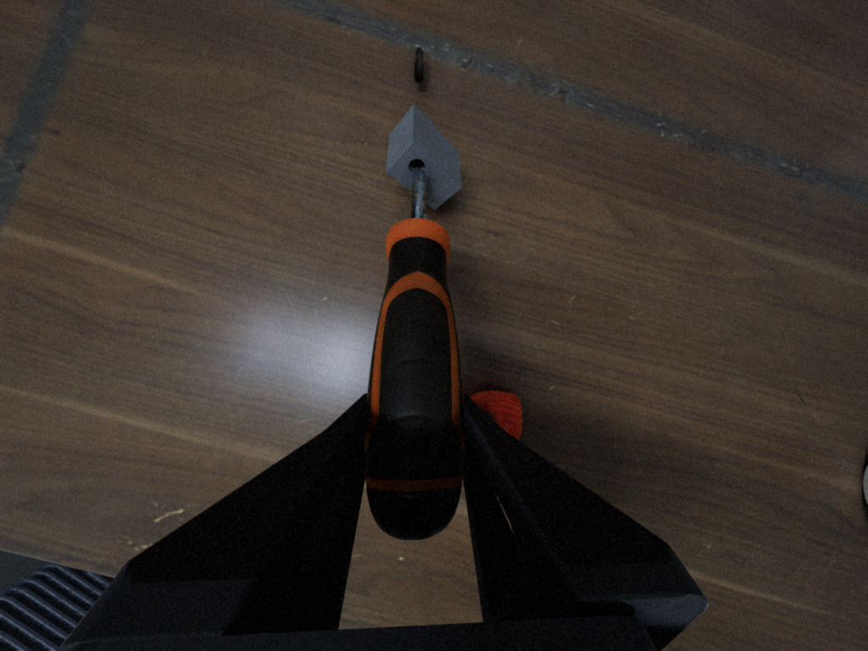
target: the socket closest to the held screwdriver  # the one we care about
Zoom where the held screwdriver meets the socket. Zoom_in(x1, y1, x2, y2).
zoom_in(370, 130, 470, 230)
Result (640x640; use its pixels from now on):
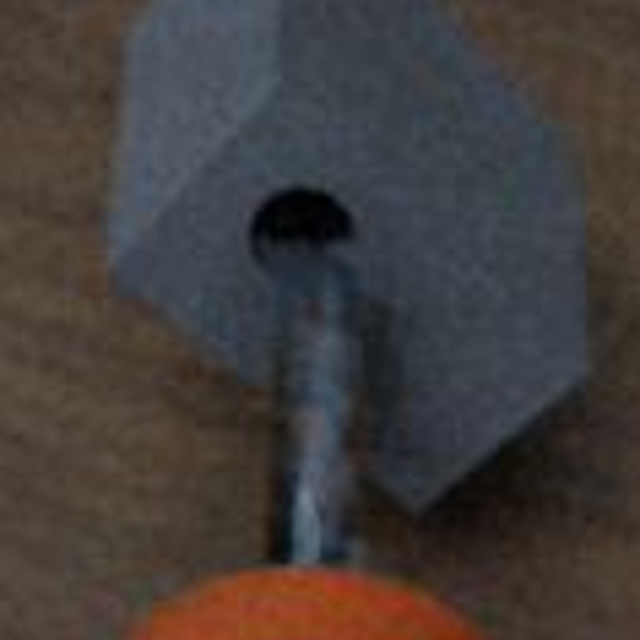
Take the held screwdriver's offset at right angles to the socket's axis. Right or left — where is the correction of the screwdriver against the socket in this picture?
Left
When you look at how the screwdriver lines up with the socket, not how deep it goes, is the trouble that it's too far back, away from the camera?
Yes
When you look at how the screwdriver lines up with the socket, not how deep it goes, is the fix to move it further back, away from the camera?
No
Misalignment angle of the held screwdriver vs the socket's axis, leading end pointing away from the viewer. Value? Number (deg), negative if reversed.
0
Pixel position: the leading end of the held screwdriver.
[319, 292]
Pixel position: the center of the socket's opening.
[303, 239]
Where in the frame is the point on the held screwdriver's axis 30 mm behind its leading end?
[315, 534]
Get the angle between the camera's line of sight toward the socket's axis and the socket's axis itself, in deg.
35°
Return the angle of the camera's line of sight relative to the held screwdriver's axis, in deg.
36°
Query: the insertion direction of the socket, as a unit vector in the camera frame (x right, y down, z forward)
[-0.01, -0.91, 0.41]
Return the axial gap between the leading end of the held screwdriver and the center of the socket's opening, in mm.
4.2 mm
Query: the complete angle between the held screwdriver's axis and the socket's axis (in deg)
0°
